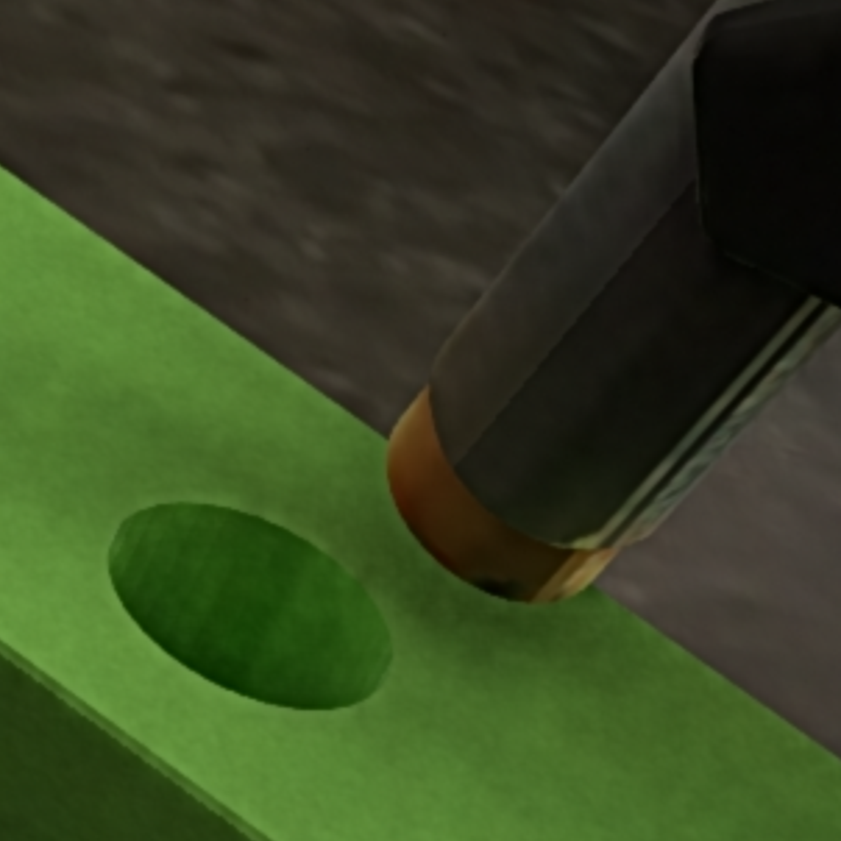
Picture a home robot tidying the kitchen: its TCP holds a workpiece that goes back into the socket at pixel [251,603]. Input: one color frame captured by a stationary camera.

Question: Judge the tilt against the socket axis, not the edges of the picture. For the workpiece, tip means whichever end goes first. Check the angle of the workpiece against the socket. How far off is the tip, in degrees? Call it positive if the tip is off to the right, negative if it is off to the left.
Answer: -8°

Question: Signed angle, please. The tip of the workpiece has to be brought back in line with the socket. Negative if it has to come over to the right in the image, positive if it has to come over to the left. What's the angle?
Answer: -8°

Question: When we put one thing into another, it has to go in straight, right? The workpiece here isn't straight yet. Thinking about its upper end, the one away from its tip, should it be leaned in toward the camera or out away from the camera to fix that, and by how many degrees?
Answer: Out away from the camera, 13 degrees.

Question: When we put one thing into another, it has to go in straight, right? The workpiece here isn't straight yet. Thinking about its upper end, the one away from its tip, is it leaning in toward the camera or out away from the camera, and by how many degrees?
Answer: In toward the camera, 13 degrees.

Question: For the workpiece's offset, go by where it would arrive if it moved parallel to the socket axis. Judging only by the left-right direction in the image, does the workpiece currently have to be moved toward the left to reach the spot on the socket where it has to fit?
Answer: Yes

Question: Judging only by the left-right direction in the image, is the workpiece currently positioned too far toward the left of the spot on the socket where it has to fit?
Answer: No

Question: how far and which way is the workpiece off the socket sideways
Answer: 10.7 mm right

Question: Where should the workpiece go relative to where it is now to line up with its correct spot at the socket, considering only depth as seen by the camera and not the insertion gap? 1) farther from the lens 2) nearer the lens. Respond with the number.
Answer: 2

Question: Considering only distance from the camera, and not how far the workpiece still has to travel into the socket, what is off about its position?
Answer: It is too far from the camera

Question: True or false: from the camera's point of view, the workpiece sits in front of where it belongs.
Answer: False
